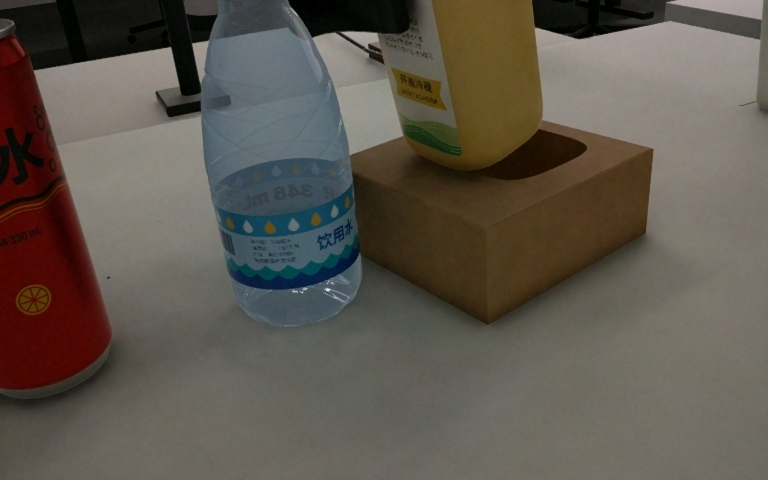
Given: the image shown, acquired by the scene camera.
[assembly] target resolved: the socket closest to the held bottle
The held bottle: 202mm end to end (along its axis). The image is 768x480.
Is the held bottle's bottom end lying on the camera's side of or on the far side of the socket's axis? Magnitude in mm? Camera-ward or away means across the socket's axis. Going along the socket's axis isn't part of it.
Camera's side, 2.3 mm

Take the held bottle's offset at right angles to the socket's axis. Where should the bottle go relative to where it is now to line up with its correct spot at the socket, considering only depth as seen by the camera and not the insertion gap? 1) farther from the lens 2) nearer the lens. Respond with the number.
1

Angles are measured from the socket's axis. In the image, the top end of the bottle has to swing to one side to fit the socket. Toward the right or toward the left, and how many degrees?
Toward the right, 7°

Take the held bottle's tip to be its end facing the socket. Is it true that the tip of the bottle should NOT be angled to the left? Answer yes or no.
no

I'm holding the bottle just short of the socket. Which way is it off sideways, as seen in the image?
Left.

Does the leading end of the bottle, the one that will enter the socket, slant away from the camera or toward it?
away

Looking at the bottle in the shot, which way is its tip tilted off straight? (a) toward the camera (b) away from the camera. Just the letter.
b
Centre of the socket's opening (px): [509, 149]
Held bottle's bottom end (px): [474, 135]
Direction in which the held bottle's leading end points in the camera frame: [0.23, 0.76, 0.61]
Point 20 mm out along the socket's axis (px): [509, 113]
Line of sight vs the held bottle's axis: 59°
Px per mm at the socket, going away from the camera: 0.7
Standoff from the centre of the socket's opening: 9.4 mm
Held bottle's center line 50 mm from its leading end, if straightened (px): [471, 38]
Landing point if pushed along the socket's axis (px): [474, 152]
